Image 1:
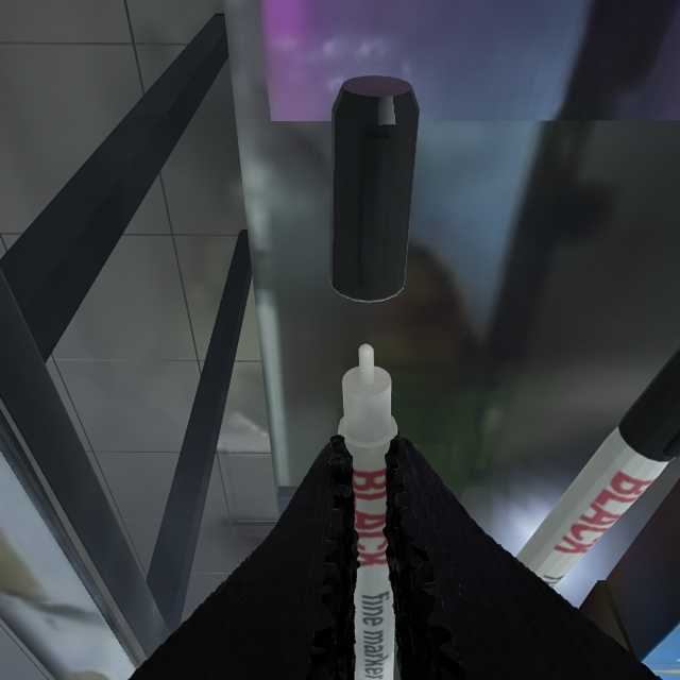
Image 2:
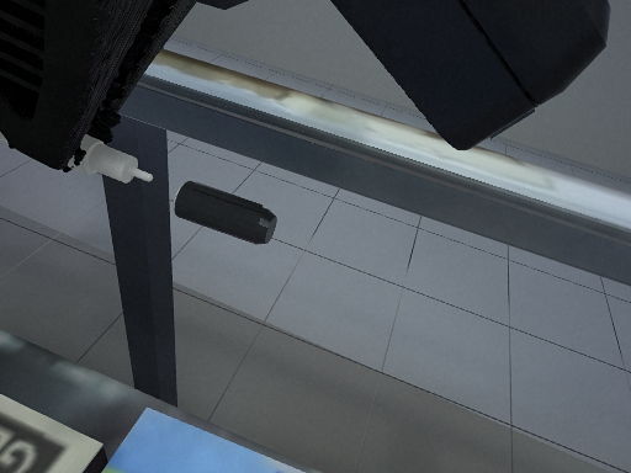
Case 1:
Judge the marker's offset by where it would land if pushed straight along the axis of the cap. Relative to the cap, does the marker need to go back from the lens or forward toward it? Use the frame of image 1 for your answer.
Back from the lens, 2.7 mm.

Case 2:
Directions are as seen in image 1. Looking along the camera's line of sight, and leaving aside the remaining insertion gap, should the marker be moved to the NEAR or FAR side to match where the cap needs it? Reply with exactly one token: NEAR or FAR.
FAR

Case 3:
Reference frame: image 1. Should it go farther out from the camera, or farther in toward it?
Farther out from the camera, 2.7 mm.

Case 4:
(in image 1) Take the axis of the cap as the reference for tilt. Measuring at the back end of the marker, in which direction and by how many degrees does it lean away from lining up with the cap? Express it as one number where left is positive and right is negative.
-3°

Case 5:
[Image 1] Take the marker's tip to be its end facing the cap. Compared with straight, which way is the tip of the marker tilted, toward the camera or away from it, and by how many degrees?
Away from the camera, 5°
